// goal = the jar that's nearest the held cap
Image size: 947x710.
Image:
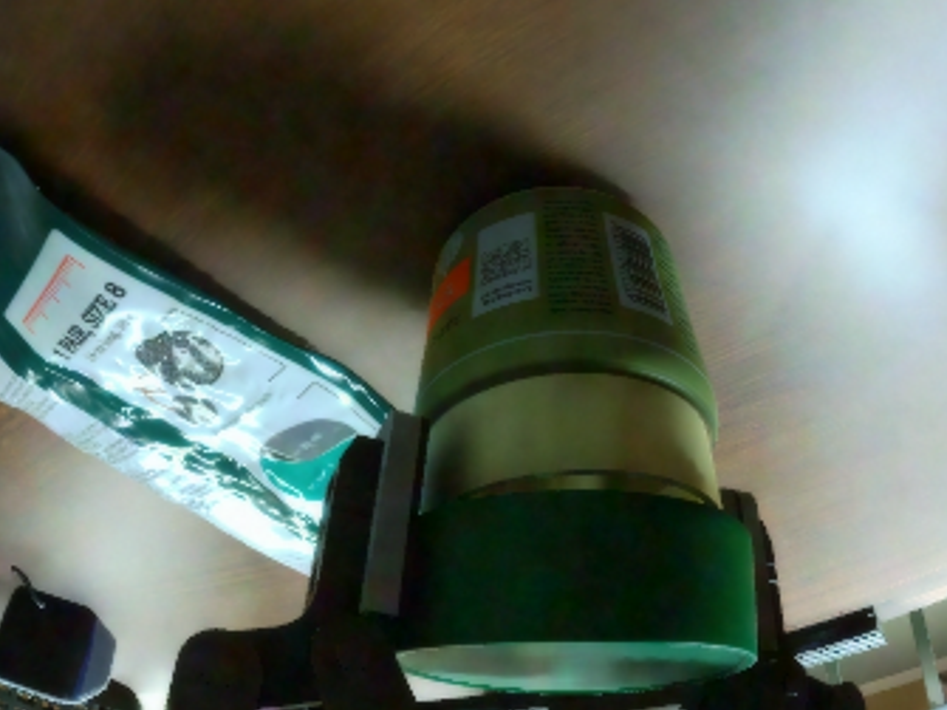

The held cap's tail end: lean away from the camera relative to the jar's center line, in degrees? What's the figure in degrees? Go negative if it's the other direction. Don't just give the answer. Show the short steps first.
If it were straight, the held cap would be seen about 67° from end-on
It's seen about 72° from end-on
Its tail end leans 72 - 67 = 5° farther from the camera, so its leading end points closer to the camera
Final answer: 5

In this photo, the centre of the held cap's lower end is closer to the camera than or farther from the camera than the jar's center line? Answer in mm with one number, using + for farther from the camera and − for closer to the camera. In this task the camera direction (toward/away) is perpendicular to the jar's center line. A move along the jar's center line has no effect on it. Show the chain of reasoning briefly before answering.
Leading end at (572, 559), jar at (571, 547)
Gap along the axis ≈ 4.5 mm
Pushed straight on, it lands at (571, 538)
Its miss has a component of 8.4 px closer to the camera
Scale that way ≈ 2.06 px/mm
Offset = 8.4 / 2.06 = 4.1 mm
Final answer: -4.1

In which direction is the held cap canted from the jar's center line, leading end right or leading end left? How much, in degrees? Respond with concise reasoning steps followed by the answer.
Leading end at (572, 559)
20 mm back along its center line: (571, 661)
If it were straight, that would be at (576, 659)
The difference has a component of 5.8 px left
At about 5.57 px/mm, that's 5.8 / 5.57 = 1.0 mm
Its tail end leans asin(1.0 / 20) = 3° that way, so its leading end points right
Final answer: 3 deg right
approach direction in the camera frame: [0.01, -0.73, 0.68]
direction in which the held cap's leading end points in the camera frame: [0.05, -0.79, 0.61]
